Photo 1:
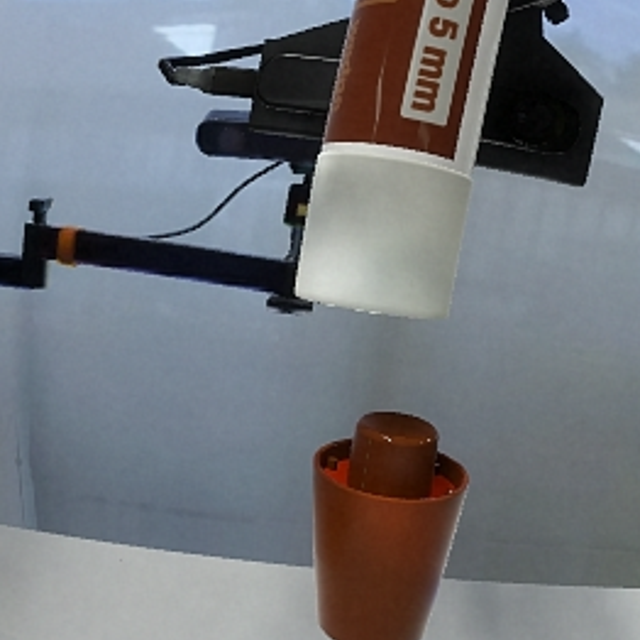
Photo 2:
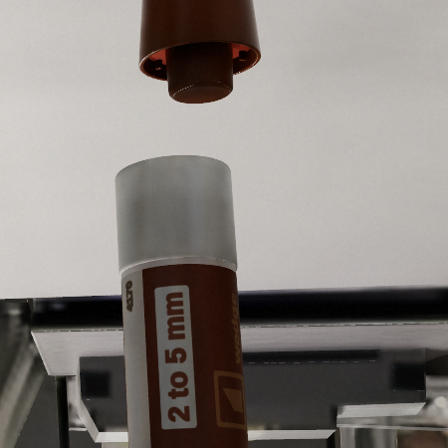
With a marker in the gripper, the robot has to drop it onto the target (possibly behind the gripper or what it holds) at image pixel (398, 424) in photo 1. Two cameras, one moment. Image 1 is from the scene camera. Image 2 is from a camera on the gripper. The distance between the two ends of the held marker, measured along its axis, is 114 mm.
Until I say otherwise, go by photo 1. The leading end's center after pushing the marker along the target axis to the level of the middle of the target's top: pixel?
[355, 415]
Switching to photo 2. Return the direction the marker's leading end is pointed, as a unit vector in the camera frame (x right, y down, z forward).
[-0.01, -0.97, 0.24]
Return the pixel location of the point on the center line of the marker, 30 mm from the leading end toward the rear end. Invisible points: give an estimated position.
[183, 363]
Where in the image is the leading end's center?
[172, 174]
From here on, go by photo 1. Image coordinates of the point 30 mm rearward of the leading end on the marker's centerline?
[420, 51]
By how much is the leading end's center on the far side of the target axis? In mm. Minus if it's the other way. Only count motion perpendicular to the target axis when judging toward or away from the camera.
1
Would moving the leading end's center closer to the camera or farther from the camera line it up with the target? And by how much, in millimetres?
closer, 1 mm
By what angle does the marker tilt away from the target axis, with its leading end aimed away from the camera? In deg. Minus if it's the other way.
-5
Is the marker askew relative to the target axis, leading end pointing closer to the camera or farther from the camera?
closer
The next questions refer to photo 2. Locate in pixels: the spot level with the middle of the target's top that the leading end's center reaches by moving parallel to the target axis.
[168, 94]
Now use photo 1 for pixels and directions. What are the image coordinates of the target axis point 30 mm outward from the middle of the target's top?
[443, 165]
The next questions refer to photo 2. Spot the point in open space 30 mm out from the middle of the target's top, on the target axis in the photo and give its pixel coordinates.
[209, 282]
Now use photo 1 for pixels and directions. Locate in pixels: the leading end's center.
[371, 306]
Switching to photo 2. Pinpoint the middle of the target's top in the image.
[200, 95]
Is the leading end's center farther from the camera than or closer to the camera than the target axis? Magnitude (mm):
closer, 2 mm
